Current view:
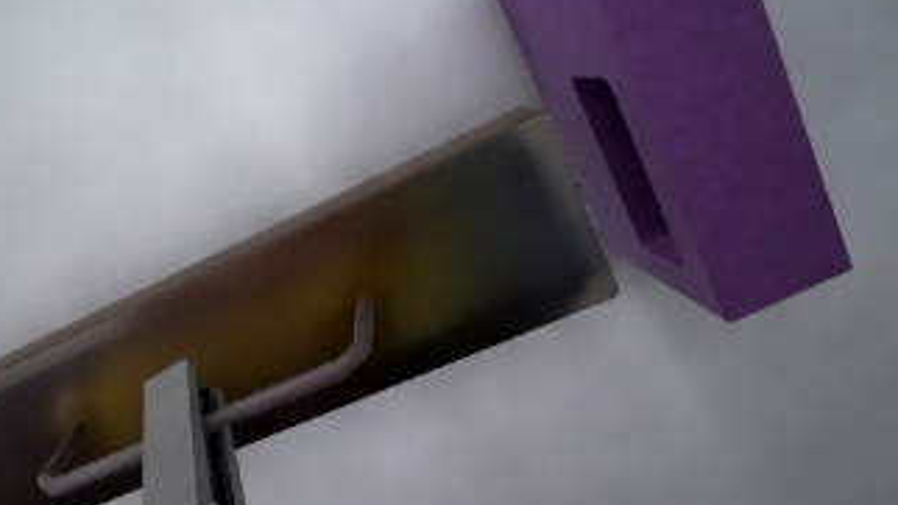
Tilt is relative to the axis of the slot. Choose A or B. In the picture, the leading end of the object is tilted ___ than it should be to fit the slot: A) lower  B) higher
A

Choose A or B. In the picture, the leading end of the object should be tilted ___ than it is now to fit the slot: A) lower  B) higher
B

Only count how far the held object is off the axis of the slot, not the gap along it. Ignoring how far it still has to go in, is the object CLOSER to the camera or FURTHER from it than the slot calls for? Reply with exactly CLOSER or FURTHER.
CLOSER

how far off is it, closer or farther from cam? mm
closer, 7.1 mm

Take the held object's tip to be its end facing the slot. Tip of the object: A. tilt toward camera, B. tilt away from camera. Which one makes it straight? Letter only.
B
